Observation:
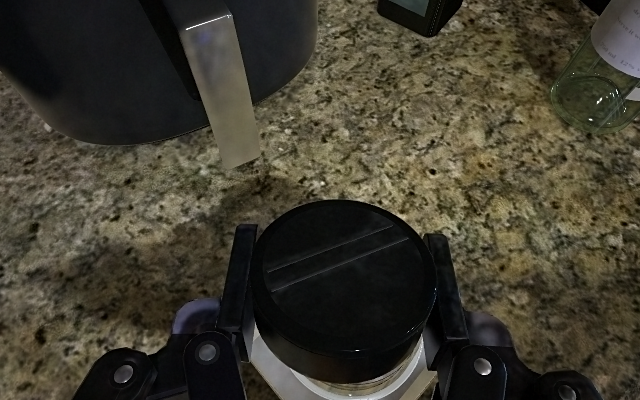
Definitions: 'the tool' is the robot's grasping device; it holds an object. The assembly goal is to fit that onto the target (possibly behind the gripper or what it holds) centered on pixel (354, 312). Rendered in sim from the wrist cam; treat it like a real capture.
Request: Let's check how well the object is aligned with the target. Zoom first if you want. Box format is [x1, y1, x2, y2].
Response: [160, 100, 460, 400]
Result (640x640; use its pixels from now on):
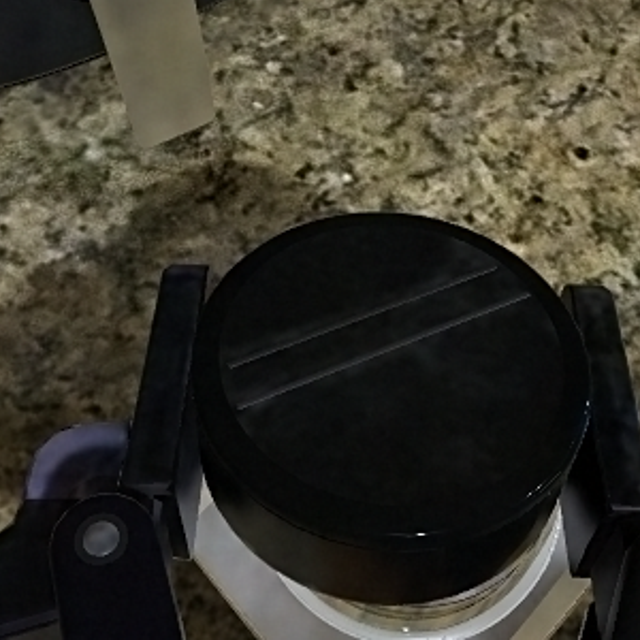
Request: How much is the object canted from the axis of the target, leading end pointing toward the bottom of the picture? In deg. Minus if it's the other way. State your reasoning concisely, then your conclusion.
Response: Leading end at (381, 425)
10 mm back along its center line: (386, 387)
If it were straight, that would be at (385, 406)
The difference has a component of 20.4 px toward the top of the picture
At about 6.86 px/mm, that's 20.4 / 6.86 = 3.0 mm
Its top leans asin(3.0 / 10) = 17° that way, so its leading end points toward the bottom of the picture
Answer: +17
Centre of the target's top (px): (414, 453)
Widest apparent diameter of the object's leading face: 367 px
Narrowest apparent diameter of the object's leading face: 316 px
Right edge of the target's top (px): (564, 453)
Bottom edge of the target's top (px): (420, 617)
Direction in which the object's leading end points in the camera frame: [-0.04, 0.71, 0.70]
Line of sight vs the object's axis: 33 degrees
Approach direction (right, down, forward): [-0.02, 0.47, 0.88]
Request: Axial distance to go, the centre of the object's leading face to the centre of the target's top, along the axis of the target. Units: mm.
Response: Hard to tell from nearly end-on: about 3 to 19 mm. A side view would settle it.
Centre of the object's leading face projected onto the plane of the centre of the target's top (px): (377, 445)
